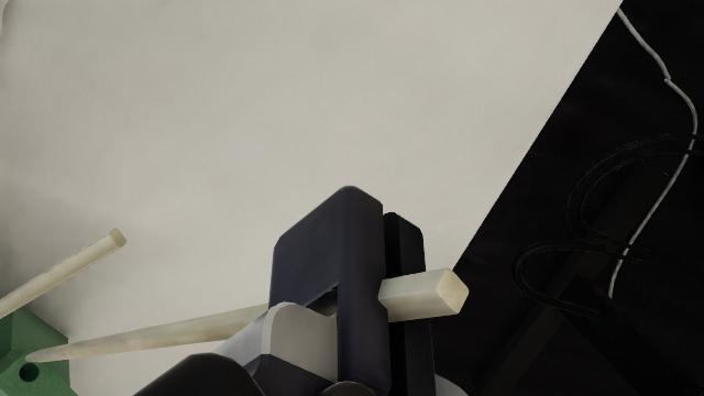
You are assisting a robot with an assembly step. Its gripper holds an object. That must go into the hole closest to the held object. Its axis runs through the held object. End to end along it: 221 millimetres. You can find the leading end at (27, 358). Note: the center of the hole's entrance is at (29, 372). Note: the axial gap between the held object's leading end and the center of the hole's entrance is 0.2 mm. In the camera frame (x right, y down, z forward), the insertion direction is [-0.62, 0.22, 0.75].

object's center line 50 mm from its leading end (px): (69, 351)
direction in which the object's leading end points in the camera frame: [-0.60, 0.21, 0.77]
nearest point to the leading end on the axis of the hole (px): (29, 372)
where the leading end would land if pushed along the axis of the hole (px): (27, 358)

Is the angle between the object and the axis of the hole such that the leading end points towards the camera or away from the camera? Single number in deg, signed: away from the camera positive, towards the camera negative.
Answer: 1

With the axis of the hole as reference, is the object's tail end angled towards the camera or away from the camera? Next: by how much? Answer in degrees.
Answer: towards, 1°
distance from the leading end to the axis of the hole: 5.3 mm
